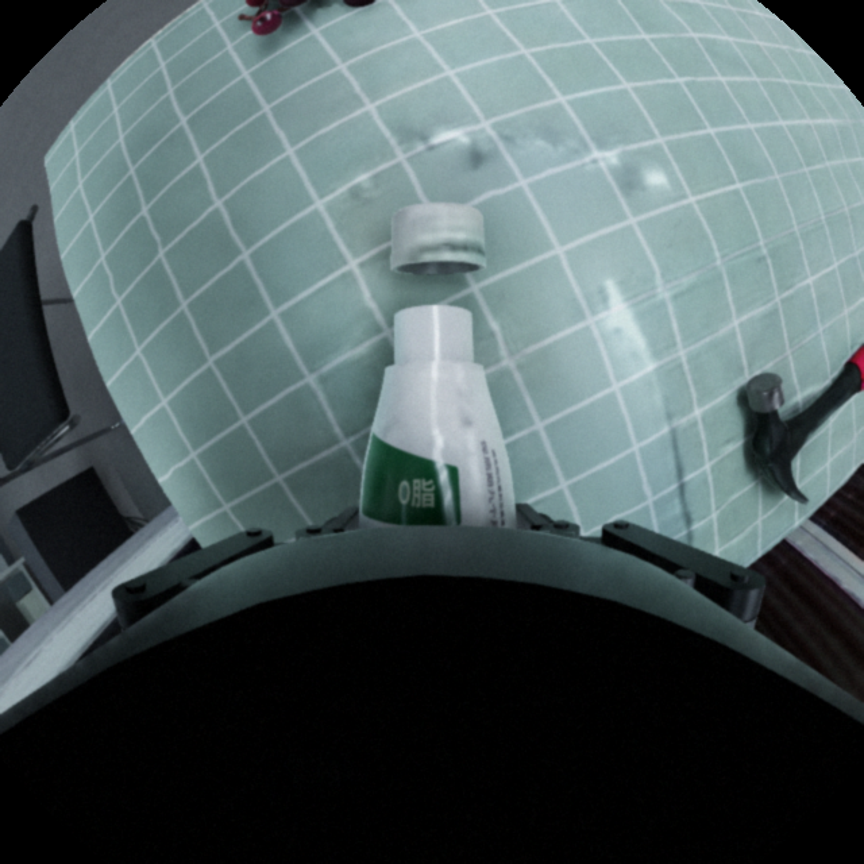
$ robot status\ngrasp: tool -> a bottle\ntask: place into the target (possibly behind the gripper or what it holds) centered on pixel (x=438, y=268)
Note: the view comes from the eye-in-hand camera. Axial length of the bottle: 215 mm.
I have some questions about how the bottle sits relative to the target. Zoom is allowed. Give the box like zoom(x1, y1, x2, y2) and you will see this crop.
zoom(220, 150, 680, 610)
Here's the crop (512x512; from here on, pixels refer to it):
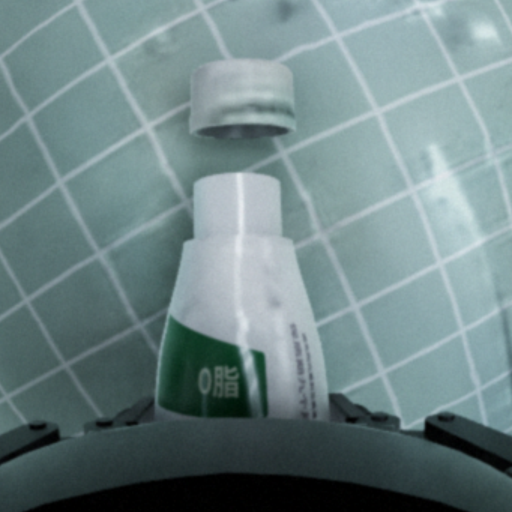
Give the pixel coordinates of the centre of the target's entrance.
(242, 131)
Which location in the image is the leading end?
(236, 184)
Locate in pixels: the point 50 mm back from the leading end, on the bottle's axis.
(240, 328)
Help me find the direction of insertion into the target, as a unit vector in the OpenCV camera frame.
[-0.02, -0.96, -0.28]
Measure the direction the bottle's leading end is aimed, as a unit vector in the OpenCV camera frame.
[-0.02, -1.00, -0.05]
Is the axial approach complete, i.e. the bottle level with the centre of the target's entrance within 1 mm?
no
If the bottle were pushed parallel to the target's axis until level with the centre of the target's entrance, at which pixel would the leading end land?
(235, 130)
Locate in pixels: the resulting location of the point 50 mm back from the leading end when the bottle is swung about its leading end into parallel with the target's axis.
(239, 321)
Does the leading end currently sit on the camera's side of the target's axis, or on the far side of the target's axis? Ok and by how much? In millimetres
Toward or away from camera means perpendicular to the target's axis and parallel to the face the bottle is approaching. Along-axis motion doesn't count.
Unclear from this view: somewhere between 11.0 mm to the camera's side and 5.0 mm to the far side. A closer look or another angle would help.
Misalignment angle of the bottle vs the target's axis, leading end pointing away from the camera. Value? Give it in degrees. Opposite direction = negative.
+14
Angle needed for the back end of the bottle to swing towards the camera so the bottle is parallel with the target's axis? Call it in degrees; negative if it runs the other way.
-14
